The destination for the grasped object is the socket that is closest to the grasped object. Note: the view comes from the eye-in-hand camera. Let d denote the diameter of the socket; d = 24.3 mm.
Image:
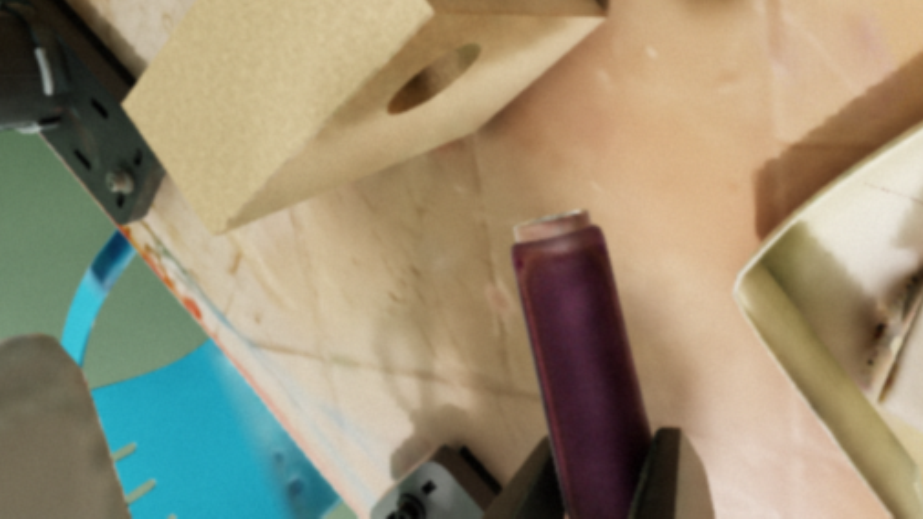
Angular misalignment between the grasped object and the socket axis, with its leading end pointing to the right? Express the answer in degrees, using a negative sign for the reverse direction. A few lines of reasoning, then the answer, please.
Leading end at (550, 217)
50 mm back along its center line: (607, 465)
If it were straight, that would be at (701, 418)
The difference has a component of 104.4 px to the left
At about 5.07 px/mm, that's 104.4 / 5.07 = 20.6 mm
Its rear end leans asin(20.6 / 50) = 24° that way, so its leading end points to the right
Answer: +24
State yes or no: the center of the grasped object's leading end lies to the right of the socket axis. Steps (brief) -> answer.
Leading end at (550, 217), socket at (435, 79)
Gap along the axis ≈ 38.0 mm
Pushed straight in, it lands at (443, 74)
Its miss has a component of 9.4 px to the right
Scale that way ≈ 4.71 px/mm
Offset = 9.4 / 4.71 = 2.0 mm
Answer: yes
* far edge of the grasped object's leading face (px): (549, 215)
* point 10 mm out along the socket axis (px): (463, 116)
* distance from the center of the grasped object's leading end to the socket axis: 2.0 mm
